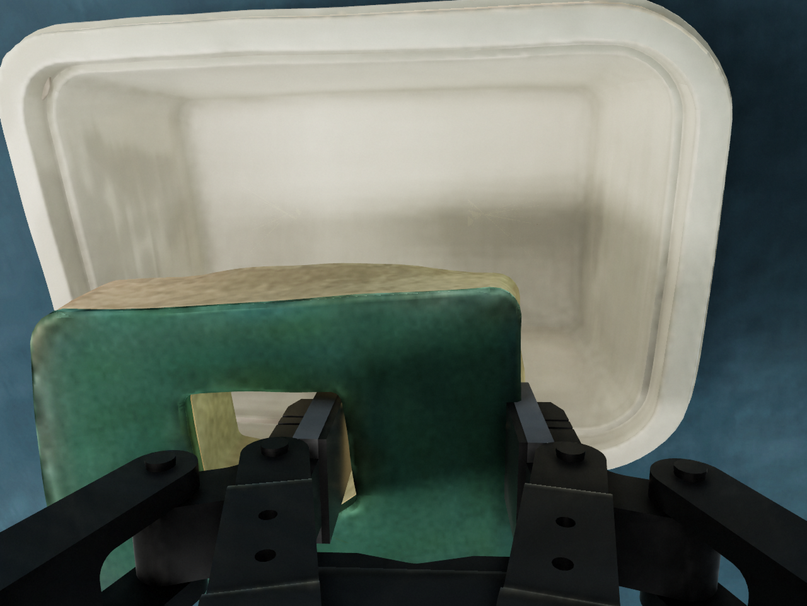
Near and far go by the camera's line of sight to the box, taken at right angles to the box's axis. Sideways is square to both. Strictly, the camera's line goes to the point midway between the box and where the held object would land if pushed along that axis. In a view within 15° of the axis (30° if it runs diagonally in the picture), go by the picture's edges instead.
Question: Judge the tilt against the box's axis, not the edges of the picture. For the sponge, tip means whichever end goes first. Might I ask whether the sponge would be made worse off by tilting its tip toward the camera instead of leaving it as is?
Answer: No

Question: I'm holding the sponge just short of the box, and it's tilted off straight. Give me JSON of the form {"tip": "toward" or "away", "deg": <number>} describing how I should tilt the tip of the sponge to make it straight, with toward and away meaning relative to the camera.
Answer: {"tip": "toward", "deg": 12}

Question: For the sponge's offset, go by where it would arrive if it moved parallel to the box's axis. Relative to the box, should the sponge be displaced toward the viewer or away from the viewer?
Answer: Toward the viewer

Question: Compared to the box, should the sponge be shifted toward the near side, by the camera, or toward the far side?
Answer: Toward the near side, 29.8 mm.
